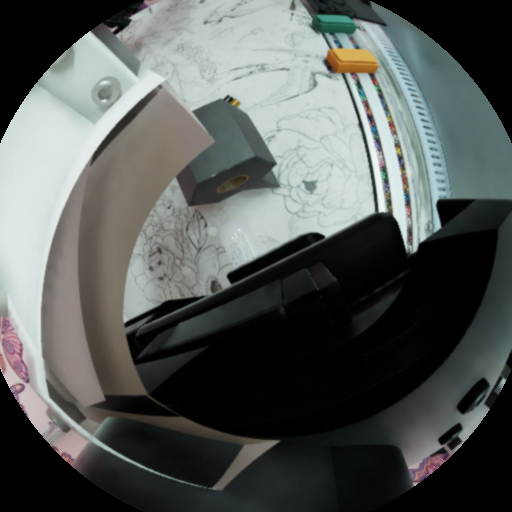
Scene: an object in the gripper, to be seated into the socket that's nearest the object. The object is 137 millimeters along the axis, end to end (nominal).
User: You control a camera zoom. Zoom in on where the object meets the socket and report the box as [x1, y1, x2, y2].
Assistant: [150, 140, 290, 280]
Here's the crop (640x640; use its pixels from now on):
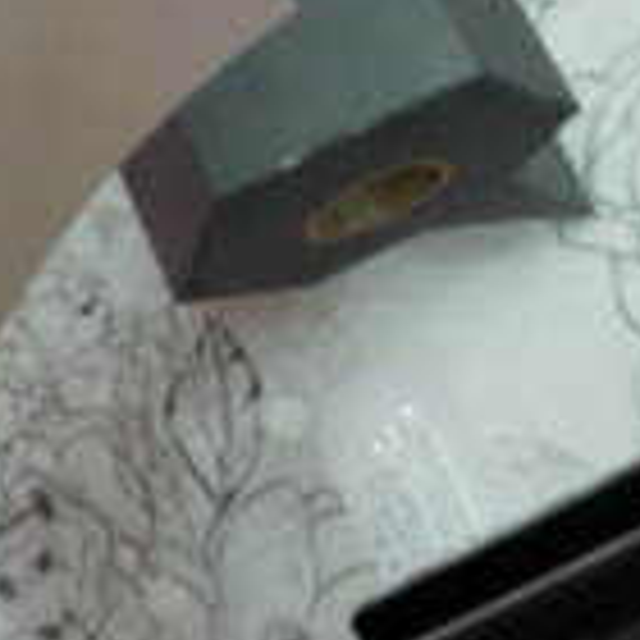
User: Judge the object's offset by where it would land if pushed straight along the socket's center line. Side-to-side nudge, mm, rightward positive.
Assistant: 11.4 mm
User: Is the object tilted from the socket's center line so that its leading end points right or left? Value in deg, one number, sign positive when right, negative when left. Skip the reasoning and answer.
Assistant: -1
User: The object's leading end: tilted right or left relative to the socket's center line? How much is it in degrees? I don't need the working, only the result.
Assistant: left, 1°
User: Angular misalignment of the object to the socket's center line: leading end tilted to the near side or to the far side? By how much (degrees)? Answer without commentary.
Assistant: far side, 4°
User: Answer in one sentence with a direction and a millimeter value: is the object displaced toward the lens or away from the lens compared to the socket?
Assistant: It is displaced 6.4 mm toward the lens.
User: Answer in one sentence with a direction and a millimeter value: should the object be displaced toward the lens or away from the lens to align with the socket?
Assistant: It should be displaced 6.4 mm away from the lens.
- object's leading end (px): (363, 376)
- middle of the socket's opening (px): (377, 202)
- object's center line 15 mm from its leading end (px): (417, 483)
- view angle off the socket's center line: 73°
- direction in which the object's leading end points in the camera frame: [-0.45, -0.89, -0.01]
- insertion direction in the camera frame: [-0.43, -0.90, -0.09]
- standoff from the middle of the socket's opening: 0.0215 m
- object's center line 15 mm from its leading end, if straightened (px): (415, 484)
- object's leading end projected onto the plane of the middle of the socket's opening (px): (292, 227)
